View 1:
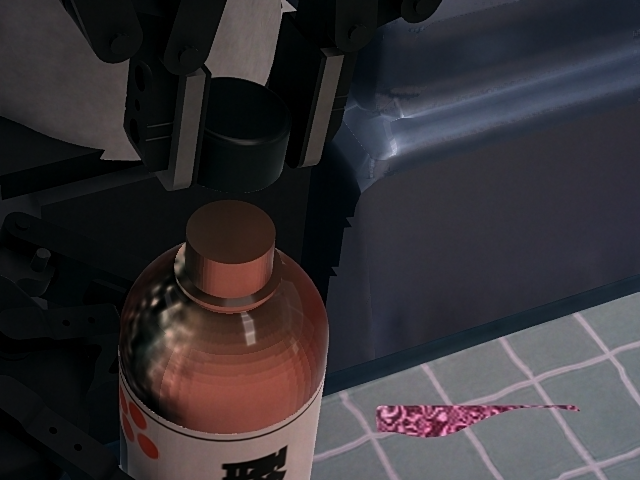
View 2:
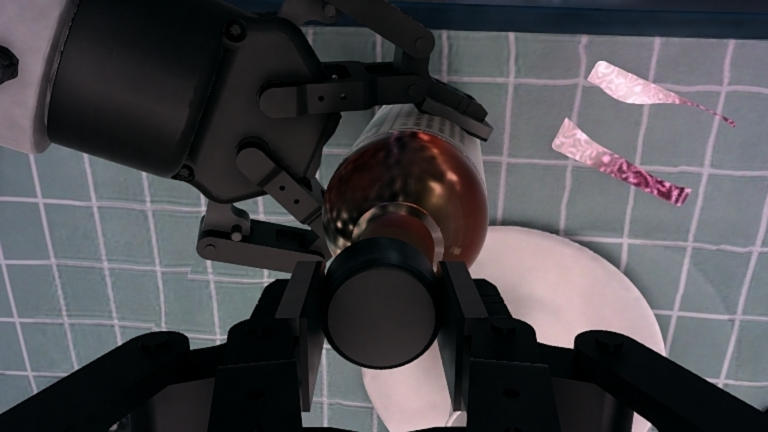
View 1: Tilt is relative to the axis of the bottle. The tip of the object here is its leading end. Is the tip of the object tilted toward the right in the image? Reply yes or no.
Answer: no
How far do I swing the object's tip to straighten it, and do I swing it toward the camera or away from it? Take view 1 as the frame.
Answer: 5°, away from the camera
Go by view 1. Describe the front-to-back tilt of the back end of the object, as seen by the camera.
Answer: Leaning away from the camera
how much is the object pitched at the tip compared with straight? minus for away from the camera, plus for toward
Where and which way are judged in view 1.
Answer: +5°
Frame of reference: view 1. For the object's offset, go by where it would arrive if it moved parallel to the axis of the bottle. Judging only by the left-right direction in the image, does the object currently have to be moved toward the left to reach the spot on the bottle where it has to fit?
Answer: No
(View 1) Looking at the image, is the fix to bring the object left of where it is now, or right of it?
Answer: The fix is to bring it right.
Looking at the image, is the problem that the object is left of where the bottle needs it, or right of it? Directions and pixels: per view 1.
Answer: It's left of it.
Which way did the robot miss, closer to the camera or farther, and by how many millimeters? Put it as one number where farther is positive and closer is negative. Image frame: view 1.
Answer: +3 mm
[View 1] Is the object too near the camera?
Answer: No
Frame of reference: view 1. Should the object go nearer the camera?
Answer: Yes
